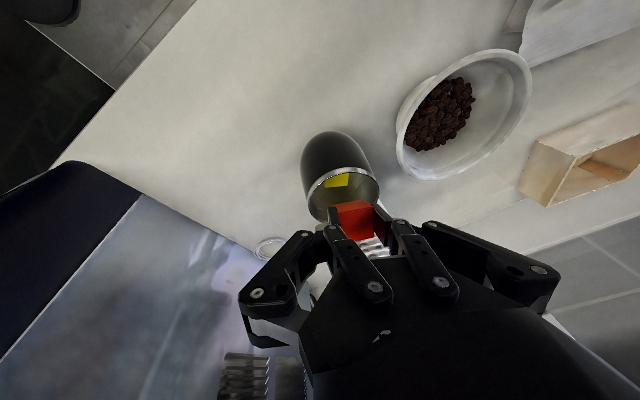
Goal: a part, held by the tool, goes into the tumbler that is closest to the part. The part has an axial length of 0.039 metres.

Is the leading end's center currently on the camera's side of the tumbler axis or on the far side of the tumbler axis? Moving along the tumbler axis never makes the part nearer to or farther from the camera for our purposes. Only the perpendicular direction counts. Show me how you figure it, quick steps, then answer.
Leading end at (347, 214), tumbler at (344, 201)
Gap along the axis ≈ 11.6 mm
Pushed straight in, it lands at (344, 207)
Its miss has a component of 5.5 px away from the camera
Scale that way ≈ 0.62 px/mm
Offset = 5.5 / 0.62 = 8.9 mm
Final answer: far side
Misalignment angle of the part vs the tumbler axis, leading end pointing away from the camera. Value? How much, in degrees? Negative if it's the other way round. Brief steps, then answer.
If it were straight, the part would be seen about 50° from end-on
It's seen about 22° from end-on
Its rear end leans 50 - 22 = 28° towards the camera, so its leading end points away from the camera
Final answer: 28
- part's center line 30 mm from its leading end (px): (353, 225)
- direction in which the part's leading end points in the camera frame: [-0.04, -0.25, 0.97]
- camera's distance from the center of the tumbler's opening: 20.5 cm
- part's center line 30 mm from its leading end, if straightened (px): (355, 237)
